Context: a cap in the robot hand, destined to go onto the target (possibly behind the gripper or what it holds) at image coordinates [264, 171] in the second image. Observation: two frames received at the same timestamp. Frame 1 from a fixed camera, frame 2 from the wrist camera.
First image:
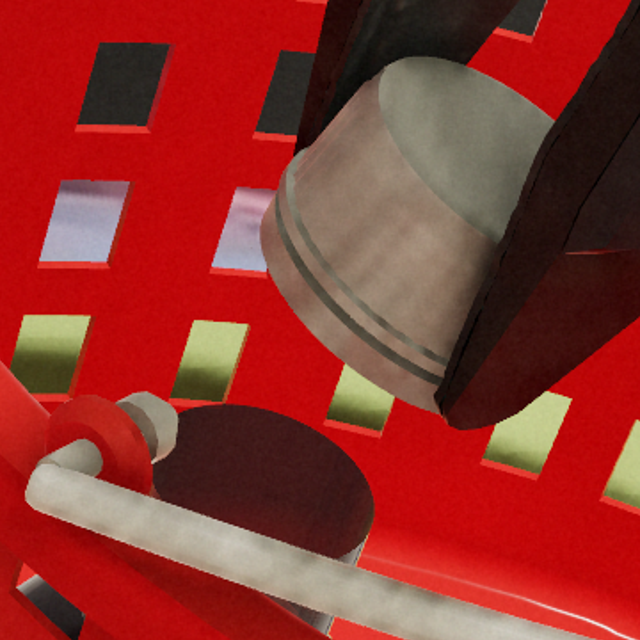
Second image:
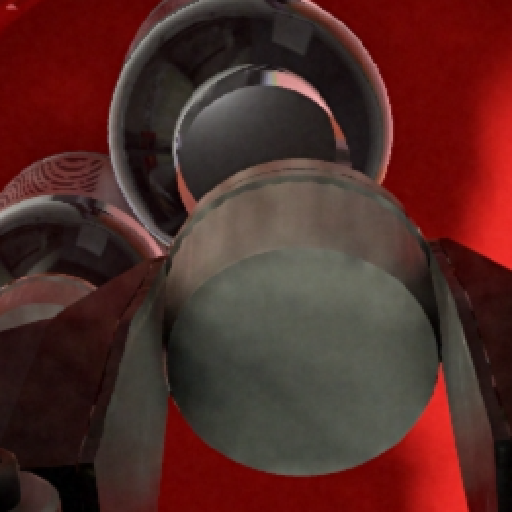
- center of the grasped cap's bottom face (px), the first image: [387, 307]
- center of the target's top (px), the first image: [261, 482]
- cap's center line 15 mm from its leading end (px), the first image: [481, 193]
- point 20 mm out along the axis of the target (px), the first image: [324, 319]
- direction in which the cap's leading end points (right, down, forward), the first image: [-0.58, 0.69, 0.43]
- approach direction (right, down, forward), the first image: [-0.32, 0.76, 0.56]
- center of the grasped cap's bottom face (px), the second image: [298, 270]
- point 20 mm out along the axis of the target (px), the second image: [275, 201]
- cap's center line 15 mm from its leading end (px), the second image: [301, 345]
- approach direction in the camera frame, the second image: [-0.05, -0.12, 0.99]
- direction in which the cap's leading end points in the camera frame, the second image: [0.01, -0.40, 0.92]
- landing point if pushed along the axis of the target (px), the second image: [286, 235]
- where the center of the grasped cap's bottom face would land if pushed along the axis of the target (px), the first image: [328, 458]
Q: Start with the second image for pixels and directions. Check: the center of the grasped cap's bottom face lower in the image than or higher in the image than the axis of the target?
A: lower
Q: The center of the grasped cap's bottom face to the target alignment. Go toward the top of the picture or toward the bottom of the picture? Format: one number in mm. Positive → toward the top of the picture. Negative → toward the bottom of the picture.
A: +8
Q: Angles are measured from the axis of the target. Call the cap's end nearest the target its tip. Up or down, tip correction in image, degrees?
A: Down 17°
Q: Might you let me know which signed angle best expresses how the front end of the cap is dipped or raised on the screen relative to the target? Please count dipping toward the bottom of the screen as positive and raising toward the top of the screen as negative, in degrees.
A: -17°
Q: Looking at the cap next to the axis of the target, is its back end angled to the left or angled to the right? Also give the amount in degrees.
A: left, 4°
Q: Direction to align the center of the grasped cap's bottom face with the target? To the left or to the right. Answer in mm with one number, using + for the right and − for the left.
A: -3
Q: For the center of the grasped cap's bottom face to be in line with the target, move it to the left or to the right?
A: left
